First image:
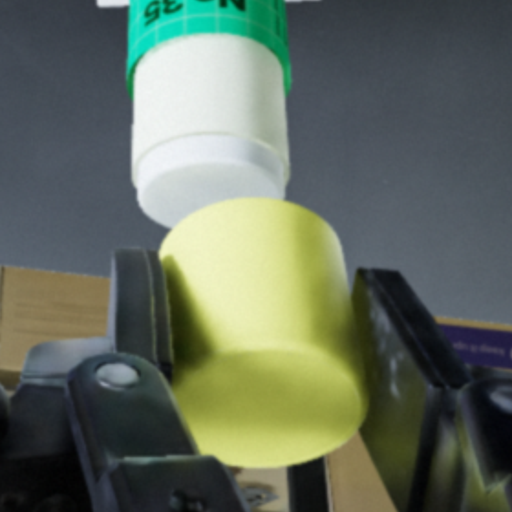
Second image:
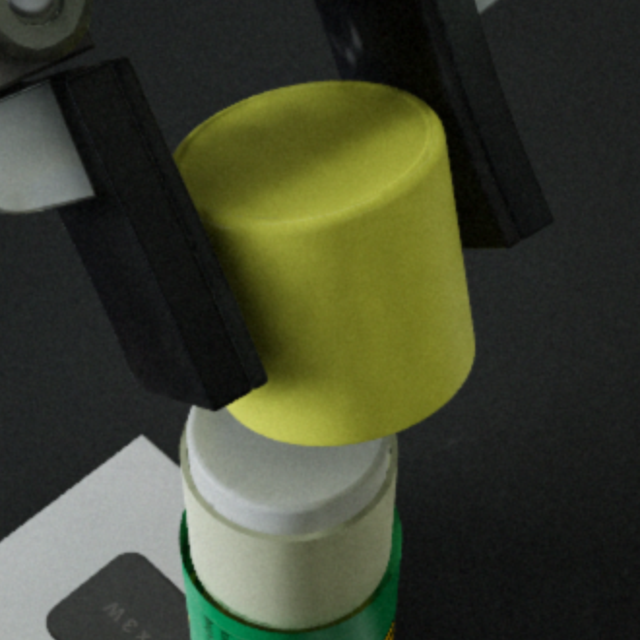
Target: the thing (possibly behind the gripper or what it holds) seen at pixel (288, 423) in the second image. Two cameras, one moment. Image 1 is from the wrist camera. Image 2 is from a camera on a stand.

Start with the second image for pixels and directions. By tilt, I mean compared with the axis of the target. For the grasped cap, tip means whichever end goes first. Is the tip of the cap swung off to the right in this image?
Yes.
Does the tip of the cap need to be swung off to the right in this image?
No.
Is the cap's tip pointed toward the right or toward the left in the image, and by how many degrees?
Toward the right, 10°
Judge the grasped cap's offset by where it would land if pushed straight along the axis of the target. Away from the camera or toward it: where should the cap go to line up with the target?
Toward it
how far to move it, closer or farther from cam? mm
closer, 2.1 mm
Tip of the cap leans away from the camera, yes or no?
No
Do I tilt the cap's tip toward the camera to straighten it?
No.
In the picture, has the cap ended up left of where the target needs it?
No
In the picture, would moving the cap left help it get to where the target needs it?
Yes
